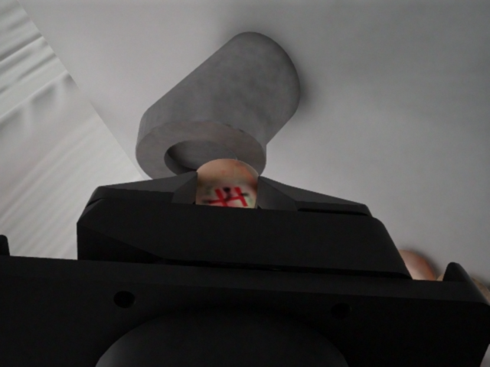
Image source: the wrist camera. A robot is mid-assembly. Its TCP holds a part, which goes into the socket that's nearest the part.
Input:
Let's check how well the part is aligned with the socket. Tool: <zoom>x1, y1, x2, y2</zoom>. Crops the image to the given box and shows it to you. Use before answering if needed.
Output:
<zoom>140, 40, 340, 240</zoom>
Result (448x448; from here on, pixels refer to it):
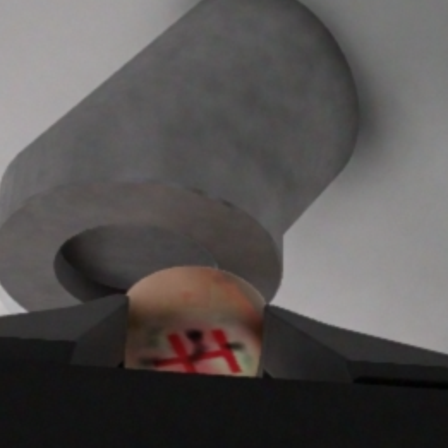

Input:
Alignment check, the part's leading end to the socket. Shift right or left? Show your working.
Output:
Leading end at (194, 311), socket at (136, 273)
Gap along the axis ≈ 11.5 mm
Pushed straight in, it lands at (197, 258)
Its miss has a component of 59.4 px right
Scale that way ≈ 5.41 px/mm
Offset = 59.4 / 5.41 = 11.0 mm
Final answer: Left

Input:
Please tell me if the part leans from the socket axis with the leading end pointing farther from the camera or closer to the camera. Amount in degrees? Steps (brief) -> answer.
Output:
If it were straight, the part would be seen about 58° from end-on
It's seen about 50° from end-on
Its rear end leans 58 - 50 = 8° closer to the camera, so its leading end points farther from the camera
Final answer: 8° farther

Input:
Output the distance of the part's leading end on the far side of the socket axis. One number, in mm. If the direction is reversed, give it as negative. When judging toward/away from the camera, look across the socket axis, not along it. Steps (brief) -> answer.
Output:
Leading end at (194, 311), socket at (136, 273)
Gap along the axis ≈ 11.5 mm
Pushed straight in, it lands at (197, 258)
Its miss has a component of 19.1 px closer to the camera
Scale that way ≈ 3.07 px/mm
Offset = 19.1 / 3.07 = 6.2 mm
Final answer: -6.2

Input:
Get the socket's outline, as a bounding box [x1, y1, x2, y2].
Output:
[54, 223, 219, 316]

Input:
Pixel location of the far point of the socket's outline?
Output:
(135, 316)

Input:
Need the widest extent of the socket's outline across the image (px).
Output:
166

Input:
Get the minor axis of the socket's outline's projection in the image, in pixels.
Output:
92

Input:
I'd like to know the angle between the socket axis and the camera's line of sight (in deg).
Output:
56

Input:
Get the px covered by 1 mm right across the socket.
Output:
5.4
